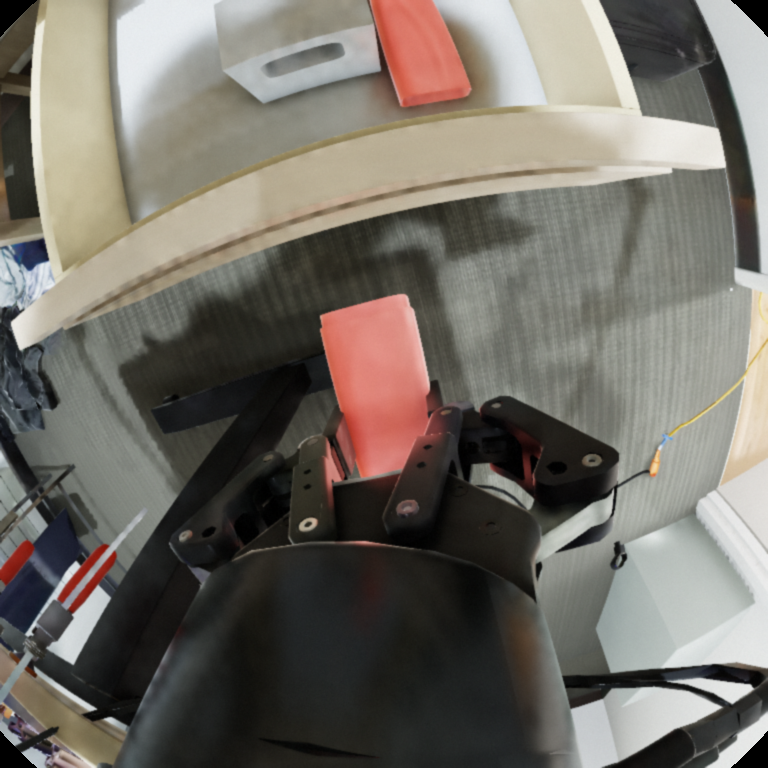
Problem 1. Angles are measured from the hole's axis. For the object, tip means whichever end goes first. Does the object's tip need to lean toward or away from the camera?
It needs to lean toward the camera.
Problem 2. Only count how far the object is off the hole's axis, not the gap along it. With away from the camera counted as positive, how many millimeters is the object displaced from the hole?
-24.8 mm
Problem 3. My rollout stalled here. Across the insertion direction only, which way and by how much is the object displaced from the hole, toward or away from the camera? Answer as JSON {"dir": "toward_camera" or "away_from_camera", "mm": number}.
{"dir": "toward_camera", "mm": 24.8}
